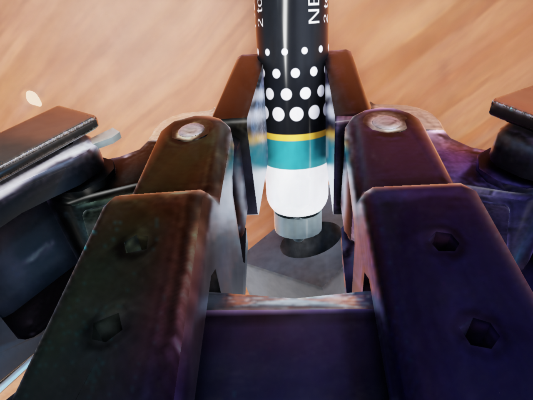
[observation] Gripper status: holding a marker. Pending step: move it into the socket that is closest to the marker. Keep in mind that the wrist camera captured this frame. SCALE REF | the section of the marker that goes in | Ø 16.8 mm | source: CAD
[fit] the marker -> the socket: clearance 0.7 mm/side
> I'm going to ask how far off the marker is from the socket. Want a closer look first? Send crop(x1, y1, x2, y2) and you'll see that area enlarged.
crop(120, 70, 440, 390)
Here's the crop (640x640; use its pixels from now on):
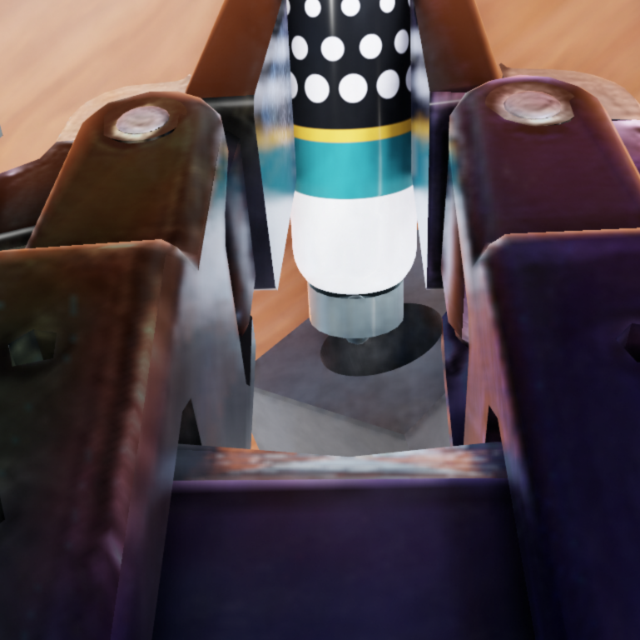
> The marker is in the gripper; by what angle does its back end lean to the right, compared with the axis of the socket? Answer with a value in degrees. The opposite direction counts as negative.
15
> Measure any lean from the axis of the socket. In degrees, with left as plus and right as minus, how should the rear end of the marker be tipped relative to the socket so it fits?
+15°
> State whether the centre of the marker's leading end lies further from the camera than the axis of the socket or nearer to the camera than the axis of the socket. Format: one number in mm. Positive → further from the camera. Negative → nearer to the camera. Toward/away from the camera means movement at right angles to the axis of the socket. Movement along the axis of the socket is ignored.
-1.6
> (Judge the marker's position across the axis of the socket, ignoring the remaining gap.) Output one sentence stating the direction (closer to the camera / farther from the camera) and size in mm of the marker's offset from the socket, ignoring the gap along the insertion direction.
The marker is 1.6 mm closer to the camera.
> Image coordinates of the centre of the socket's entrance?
(380, 337)
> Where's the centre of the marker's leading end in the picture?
(357, 343)
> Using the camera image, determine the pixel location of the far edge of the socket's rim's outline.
(370, 309)
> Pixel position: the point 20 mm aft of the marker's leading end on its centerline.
(352, 209)
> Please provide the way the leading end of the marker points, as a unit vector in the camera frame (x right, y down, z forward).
[0.06, 0.92, 0.39]
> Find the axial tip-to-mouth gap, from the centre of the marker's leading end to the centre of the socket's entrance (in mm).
1.4
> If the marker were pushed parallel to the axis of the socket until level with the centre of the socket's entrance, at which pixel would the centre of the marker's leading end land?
(360, 350)
